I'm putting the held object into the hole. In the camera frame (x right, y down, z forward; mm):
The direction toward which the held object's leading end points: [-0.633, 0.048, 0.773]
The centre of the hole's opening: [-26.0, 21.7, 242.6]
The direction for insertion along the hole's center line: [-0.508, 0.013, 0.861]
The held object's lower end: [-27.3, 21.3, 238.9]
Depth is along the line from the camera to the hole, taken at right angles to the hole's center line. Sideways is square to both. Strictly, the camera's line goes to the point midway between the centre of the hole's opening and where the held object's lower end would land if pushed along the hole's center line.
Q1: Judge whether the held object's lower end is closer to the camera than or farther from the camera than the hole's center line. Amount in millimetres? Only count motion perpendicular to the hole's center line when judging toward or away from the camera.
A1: closer, 3.0 mm
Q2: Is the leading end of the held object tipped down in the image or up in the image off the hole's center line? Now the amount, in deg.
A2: down, 3.6°
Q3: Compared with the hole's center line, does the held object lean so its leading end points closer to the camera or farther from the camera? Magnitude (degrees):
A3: closer, 8.3°
